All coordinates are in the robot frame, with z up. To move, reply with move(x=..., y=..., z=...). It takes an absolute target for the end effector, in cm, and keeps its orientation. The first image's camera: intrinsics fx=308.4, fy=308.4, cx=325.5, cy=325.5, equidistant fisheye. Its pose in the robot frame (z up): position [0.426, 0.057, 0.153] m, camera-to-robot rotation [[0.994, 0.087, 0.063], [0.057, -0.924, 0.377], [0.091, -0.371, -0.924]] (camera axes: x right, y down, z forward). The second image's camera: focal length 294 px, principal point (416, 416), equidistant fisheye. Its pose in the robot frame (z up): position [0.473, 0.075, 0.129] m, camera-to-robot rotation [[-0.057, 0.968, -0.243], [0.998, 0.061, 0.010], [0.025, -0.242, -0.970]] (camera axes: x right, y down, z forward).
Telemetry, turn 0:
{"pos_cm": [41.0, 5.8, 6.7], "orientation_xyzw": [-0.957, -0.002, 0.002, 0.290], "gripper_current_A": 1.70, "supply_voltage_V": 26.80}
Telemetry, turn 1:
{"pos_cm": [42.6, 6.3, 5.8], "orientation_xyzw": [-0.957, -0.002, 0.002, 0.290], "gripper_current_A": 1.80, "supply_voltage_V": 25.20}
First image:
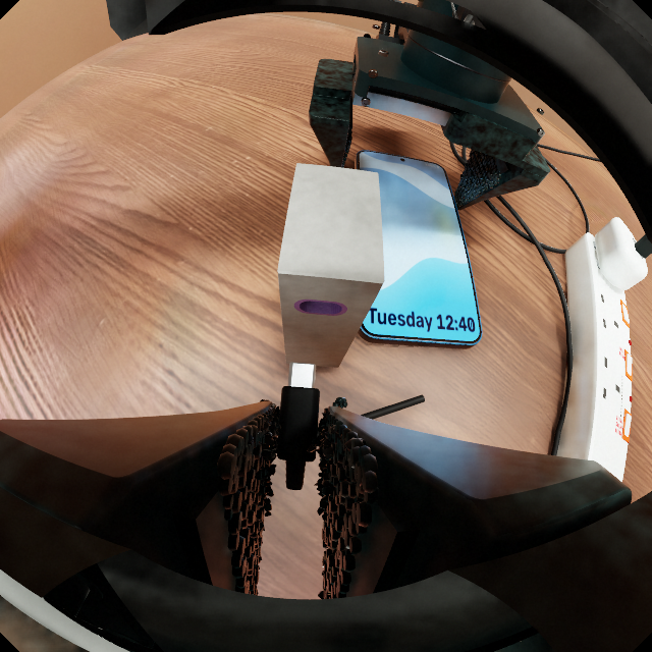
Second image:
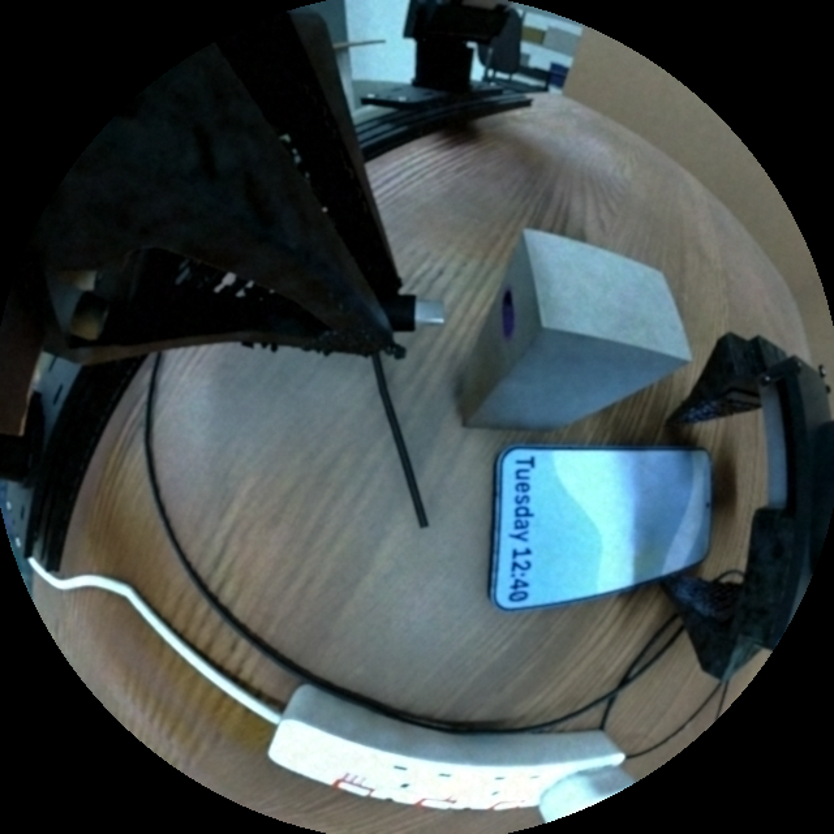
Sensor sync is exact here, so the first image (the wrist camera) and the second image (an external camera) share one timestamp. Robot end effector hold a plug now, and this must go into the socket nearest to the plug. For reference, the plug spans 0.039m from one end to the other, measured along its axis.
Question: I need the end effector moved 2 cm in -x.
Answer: move(x=40.6, y=6.3, z=5.8)

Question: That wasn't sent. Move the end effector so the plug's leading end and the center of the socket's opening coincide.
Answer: move(x=43.0, y=7.8, z=6.7)
